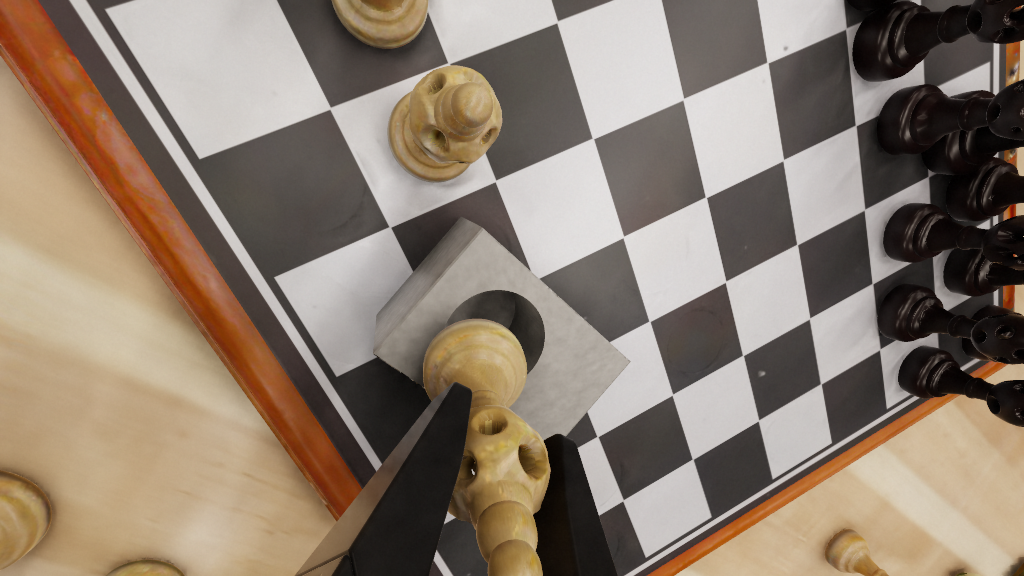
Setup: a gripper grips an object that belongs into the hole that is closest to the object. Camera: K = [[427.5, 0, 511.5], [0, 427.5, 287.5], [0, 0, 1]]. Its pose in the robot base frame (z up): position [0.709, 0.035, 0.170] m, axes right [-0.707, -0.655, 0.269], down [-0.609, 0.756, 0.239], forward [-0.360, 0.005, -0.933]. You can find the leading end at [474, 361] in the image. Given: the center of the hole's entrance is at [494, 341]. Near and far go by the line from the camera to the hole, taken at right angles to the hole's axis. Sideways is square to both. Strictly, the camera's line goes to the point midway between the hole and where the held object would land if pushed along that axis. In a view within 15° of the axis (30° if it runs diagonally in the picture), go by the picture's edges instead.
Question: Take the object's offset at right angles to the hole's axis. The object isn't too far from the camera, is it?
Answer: Yes, it is.
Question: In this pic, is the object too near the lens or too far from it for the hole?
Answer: Too far
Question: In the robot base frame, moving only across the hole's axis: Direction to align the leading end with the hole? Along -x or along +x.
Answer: -x
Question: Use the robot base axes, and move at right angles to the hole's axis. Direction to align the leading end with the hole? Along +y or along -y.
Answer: -y
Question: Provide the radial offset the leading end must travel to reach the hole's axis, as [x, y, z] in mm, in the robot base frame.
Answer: [-2.0, -7.8, 0.0]
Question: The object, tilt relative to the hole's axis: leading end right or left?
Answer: right
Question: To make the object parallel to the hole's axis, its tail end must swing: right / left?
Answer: right
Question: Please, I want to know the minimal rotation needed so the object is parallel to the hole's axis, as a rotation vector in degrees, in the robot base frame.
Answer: [7, -2, 0]
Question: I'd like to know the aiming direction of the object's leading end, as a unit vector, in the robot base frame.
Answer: [-0.04, -0.13, -0.99]
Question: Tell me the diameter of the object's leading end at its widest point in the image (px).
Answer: 97
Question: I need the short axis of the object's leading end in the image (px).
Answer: 86
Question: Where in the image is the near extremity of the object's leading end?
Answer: [451, 322]
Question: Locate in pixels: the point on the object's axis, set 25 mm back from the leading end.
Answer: [481, 413]
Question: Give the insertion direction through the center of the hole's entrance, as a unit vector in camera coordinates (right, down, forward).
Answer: [-0.27, -0.24, 0.93]
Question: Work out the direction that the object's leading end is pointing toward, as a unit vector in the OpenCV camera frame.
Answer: [-0.15, -0.31, 0.94]
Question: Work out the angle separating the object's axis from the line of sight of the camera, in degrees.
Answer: 28
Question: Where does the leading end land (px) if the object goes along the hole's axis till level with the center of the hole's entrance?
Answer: [472, 358]
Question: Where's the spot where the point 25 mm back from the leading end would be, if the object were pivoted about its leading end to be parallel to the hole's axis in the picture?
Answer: [494, 405]
